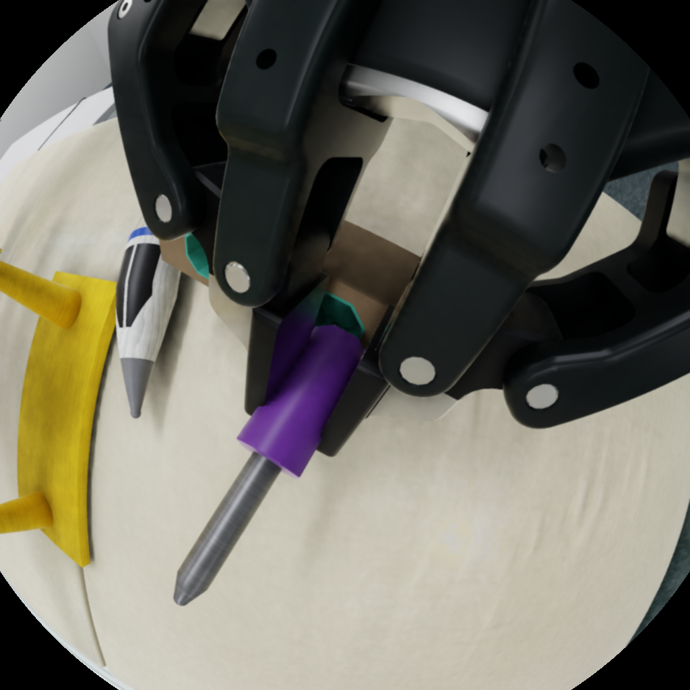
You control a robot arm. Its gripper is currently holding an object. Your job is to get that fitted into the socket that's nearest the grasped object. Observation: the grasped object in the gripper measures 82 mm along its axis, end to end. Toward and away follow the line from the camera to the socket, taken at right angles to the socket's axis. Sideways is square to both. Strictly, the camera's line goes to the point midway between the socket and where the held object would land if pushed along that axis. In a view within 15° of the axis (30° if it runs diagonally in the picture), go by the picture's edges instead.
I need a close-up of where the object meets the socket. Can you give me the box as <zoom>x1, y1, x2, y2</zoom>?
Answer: <zoom>150, 240, 430, 520</zoom>
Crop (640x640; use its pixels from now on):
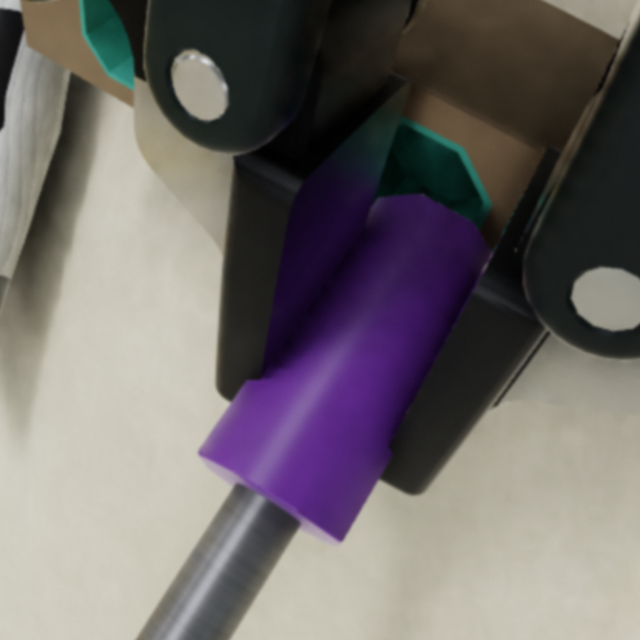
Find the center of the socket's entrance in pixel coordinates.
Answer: x=412, y=188
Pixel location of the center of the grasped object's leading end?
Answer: x=433, y=243
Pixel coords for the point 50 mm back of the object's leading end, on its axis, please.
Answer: x=207, y=600
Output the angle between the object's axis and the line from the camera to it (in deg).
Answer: 58 deg
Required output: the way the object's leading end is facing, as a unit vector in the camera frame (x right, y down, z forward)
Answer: [0.44, -0.71, 0.54]
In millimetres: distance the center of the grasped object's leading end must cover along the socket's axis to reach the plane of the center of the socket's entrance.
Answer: 4 mm
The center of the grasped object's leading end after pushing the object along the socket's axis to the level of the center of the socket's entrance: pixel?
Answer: x=446, y=224
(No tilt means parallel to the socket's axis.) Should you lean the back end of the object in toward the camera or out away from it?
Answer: toward
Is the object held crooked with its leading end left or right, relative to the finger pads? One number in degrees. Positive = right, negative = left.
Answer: 1
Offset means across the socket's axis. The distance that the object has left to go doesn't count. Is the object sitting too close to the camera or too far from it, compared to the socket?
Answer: Too far
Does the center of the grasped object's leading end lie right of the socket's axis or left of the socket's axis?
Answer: Right
